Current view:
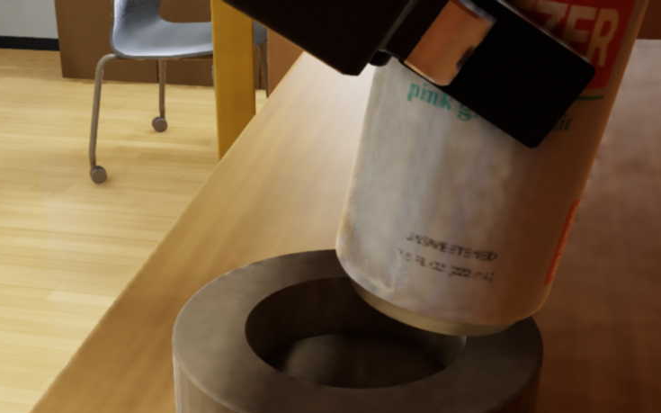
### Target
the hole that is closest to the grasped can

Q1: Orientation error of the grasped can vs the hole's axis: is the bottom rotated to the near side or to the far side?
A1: Near side
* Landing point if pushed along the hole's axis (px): [430, 324]
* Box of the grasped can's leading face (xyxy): [348, 253, 518, 339]
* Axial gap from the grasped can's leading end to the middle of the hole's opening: 9.9 mm

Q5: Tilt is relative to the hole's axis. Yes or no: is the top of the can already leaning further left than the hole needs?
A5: no
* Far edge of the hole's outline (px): [360, 277]
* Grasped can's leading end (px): [432, 293]
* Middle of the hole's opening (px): [354, 327]
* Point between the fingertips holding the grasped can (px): [565, 80]
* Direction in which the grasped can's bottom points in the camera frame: [-0.16, 0.87, 0.46]
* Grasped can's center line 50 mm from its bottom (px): [481, 119]

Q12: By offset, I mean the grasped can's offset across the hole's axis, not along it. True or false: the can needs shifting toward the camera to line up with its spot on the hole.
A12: True

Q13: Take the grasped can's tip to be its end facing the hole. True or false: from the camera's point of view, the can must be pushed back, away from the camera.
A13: False
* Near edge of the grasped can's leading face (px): [434, 334]
